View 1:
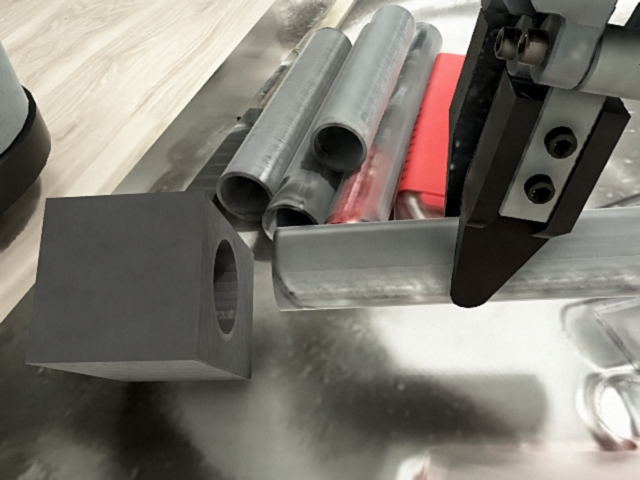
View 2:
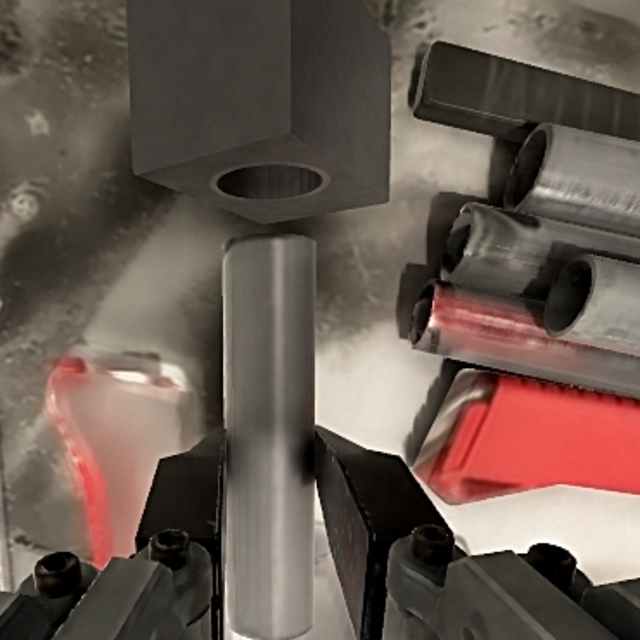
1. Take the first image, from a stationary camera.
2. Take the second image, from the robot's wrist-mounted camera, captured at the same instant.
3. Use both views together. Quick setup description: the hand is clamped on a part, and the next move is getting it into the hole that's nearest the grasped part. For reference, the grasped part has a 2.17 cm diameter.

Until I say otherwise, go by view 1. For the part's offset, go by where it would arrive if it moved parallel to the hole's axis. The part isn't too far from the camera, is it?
No, it isn't.
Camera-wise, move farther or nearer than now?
Farther
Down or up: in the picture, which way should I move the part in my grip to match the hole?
down
